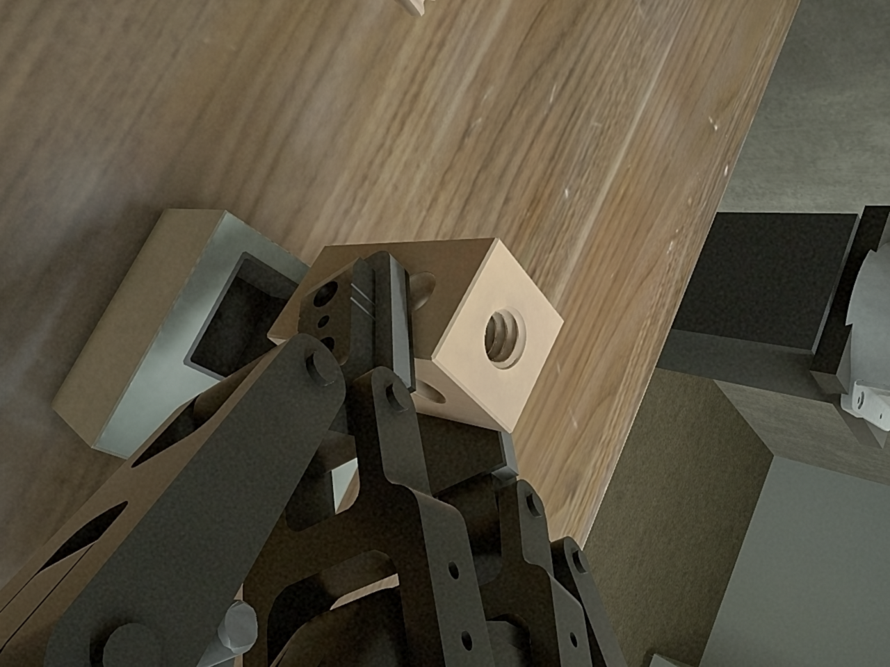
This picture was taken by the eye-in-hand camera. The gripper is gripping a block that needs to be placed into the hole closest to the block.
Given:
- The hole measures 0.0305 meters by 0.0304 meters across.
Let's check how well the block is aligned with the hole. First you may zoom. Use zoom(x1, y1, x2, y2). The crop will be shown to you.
zoom(60, 150, 500, 590)
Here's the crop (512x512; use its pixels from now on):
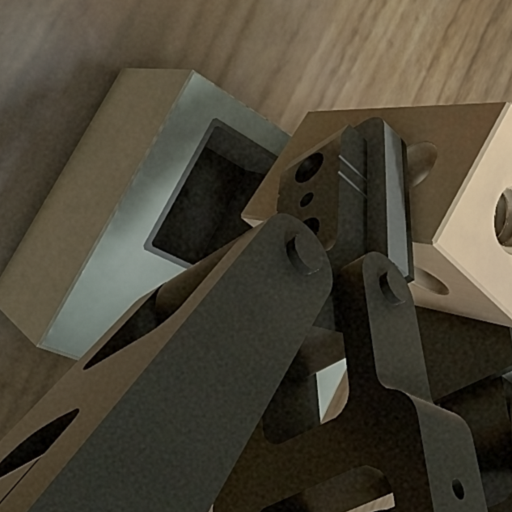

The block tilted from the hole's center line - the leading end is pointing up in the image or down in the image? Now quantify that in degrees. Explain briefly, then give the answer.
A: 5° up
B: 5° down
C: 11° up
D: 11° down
Leading end at (318, 199)
50 mm back along its center line: (472, 214)
If it were straight, that would be at (462, 235)
The difference has a component of 23.3 px up in the image
At about 5.34 px/mm, that's 23.3 / 5.34 = 4.4 mm
Its tail end leans asin(4.4 / 50) = 5° that way, so its leading end points down in the image
Final answer: B

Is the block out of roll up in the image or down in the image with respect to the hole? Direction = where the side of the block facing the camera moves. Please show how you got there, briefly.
Across its leading end, its midline runs from (285, 253) to (349, 149)
Matched to the hole, that would run from (292, 257) to (343, 144)
So it's rolled about 9° up in the image
Final answer: up

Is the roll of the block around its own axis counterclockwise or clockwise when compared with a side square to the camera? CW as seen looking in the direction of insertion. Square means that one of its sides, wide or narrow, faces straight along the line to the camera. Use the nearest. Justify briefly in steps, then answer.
Across its leading end, its midline runs from (285, 253) to (349, 149)
Square to the camera, that would run from (312, 262) to (324, 136)
So it's rolled about 31° clockwise
Final answer: clockwise

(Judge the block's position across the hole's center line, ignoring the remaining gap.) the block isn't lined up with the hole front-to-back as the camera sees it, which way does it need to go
forward, toward the camera

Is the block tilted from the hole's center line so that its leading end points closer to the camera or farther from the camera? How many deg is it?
1° closer

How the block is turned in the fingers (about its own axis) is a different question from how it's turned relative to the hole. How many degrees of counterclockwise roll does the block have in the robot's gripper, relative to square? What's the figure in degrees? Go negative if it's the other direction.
-1

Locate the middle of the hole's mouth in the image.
(238, 213)

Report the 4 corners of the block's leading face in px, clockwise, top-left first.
(308, 109), (387, 185), (328, 286), (238, 216)

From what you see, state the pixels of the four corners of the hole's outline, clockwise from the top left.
(216, 124), (315, 186), (259, 296), (150, 245)

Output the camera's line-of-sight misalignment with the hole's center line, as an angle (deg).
28

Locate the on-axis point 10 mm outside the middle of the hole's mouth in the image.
(259, 220)

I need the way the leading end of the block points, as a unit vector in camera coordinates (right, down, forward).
[-0.70, -0.07, 0.71]

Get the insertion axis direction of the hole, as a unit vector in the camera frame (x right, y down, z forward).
[-0.66, -0.15, 0.74]

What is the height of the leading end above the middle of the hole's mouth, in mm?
12.5

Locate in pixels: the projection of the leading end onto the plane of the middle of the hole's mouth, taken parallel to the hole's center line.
(291, 192)
